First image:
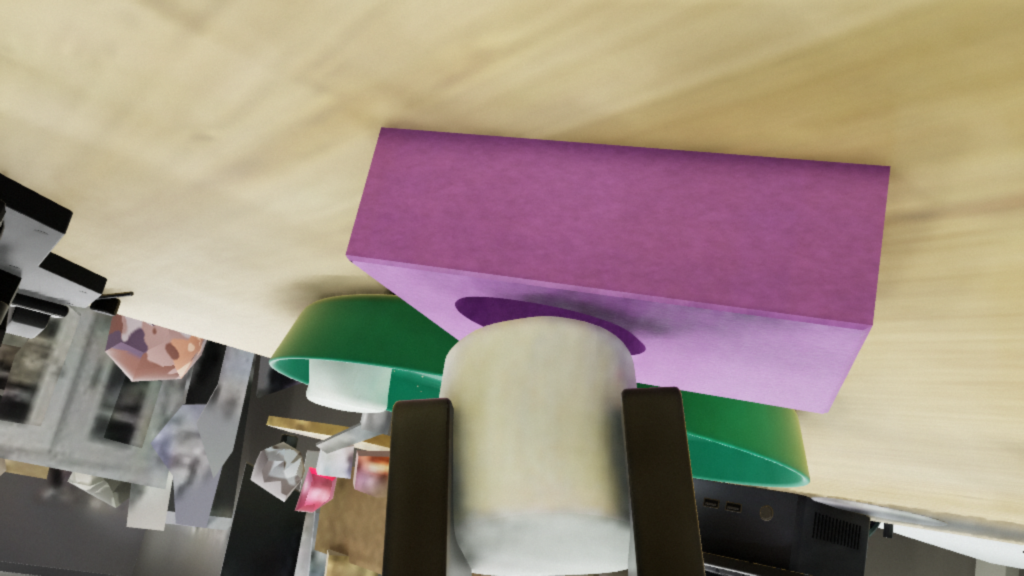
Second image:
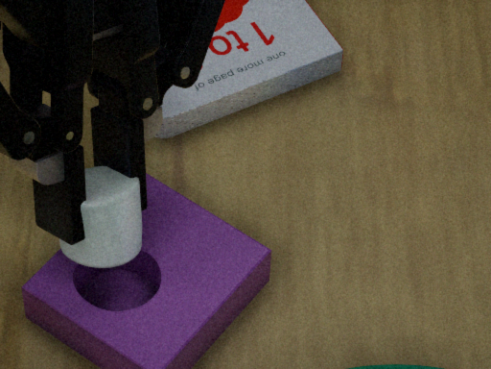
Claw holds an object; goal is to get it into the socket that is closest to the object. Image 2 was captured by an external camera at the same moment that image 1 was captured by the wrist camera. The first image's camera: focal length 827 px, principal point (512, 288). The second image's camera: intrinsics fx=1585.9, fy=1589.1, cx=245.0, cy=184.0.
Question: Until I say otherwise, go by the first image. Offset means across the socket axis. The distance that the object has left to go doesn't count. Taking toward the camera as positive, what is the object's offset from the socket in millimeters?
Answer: 9 mm
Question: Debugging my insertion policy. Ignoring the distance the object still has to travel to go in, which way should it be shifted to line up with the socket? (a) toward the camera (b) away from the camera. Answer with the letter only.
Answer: b
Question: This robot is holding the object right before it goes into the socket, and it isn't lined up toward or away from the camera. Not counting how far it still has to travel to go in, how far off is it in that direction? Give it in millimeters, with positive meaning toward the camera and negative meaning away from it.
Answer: +9 mm
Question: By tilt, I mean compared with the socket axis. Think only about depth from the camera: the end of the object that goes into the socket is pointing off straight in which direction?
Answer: Away from the camera
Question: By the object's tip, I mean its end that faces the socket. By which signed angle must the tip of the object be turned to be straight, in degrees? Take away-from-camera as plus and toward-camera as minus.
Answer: -19°
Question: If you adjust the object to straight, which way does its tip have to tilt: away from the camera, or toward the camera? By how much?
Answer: Toward the camera, 19 degrees
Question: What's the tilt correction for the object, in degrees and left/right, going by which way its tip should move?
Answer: 12° right
